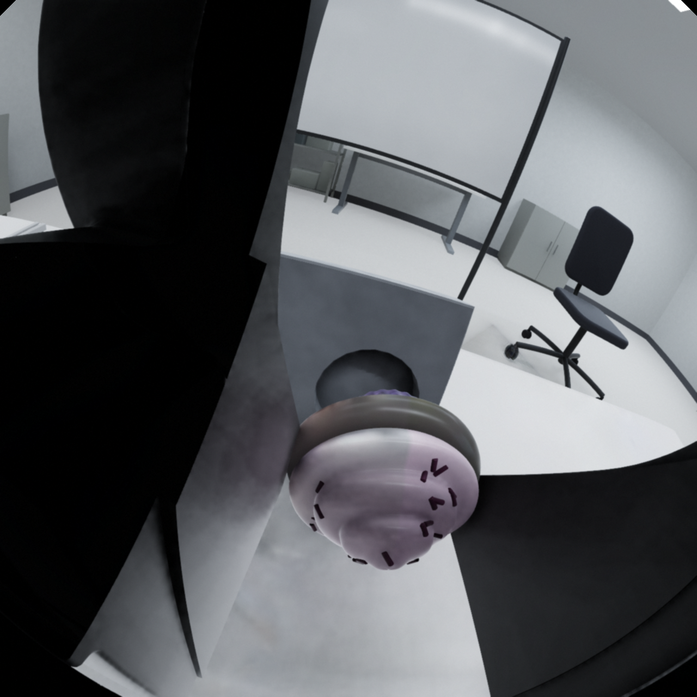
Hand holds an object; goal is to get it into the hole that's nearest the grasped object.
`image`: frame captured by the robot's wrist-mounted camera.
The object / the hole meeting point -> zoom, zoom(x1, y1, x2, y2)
zoom(220, 260, 610, 650)
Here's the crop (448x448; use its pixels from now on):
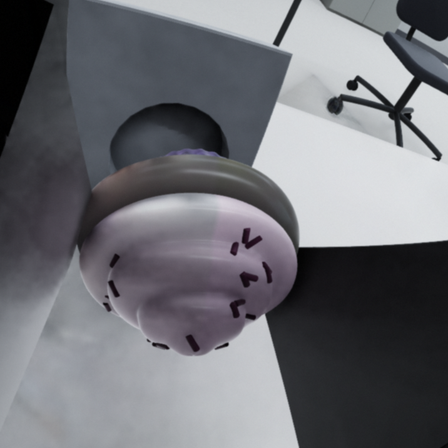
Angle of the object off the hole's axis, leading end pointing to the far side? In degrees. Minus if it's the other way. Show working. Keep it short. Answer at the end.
Leading end at (190, 188)
50 mm back along its center line: (193, 342)
If it were straight, that would be at (223, 322)
The difference has a component of 17.2 px to the far side
At about 2.96 px/mm, that's 17.2 / 2.96 = 5.8 mm
Its back end leans asin(5.8 / 50) = 7° that way, so its leading end points to the near side
=> -7
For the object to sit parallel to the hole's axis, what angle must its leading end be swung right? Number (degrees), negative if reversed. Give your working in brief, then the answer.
Leading end at (190, 188)
50 mm back along its center line: (193, 342)
If it were straight, that would be at (223, 322)
The difference has a component of 33.0 px left
At about 5.31 px/mm, that's 33.0 / 5.31 = 6.2 mm
Its back end leans asin(6.2 / 50) = 7° that way, so its leading end points right
=> -7
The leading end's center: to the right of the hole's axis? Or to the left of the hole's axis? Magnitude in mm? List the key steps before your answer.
Leading end at (190, 188), hole at (169, 161)
Gap along the axis ≈ 19.6 mm
Pushed straight in, it lands at (183, 159)
Its miss has a component of 14.3 px right
Scale that way ≈ 2.97 px/mm
Offset = 14.3 / 2.97 = 4.8 mm
=> Right, 4.8 mm
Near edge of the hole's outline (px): (156, 104)
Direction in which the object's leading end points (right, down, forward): [0.07, -0.43, 0.90]
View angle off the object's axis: 39°
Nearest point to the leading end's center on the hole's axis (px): (174, 191)
